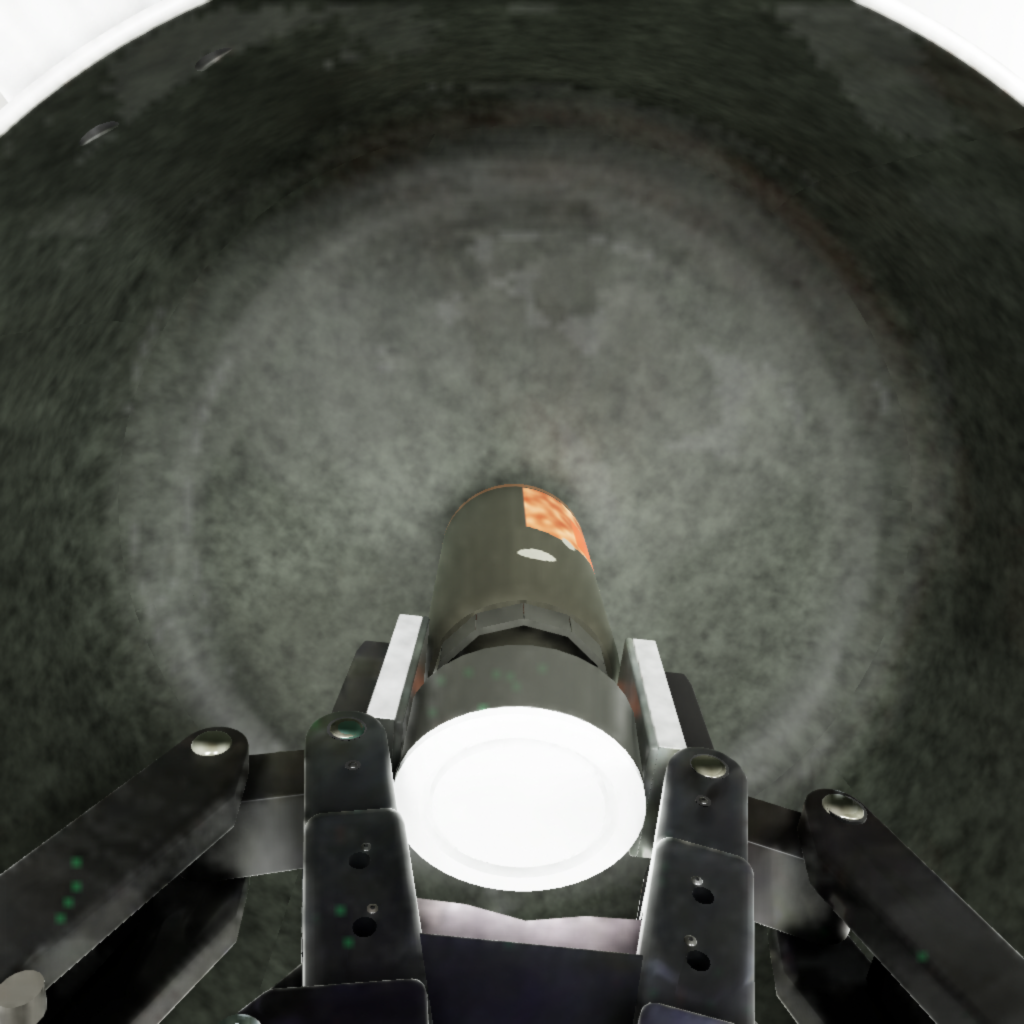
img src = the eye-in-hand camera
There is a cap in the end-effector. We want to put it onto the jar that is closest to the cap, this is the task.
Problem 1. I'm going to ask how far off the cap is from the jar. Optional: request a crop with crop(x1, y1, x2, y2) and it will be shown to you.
crop(330, 540, 710, 920)
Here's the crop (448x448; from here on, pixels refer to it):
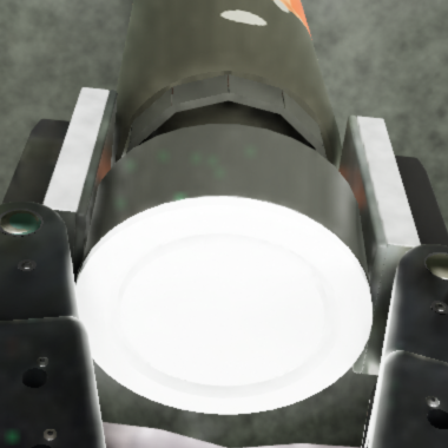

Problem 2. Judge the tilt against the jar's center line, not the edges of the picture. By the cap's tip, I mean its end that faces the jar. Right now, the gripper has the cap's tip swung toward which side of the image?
Right

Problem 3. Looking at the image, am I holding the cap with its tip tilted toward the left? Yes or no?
No

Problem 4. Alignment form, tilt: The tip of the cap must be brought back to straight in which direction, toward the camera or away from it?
The tip must be brought back 11° away from the camera.

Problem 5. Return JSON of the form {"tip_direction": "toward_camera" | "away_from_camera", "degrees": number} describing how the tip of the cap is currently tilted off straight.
{"tip_direction": "toward_camera", "degrees": 11}
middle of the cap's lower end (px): [224, 230]
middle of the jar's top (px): [225, 192]
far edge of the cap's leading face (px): [230, 324]
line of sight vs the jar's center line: 32°
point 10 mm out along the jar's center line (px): [226, 227]
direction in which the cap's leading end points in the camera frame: [0.03, -0.48, 0.87]
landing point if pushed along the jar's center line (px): [223, 193]
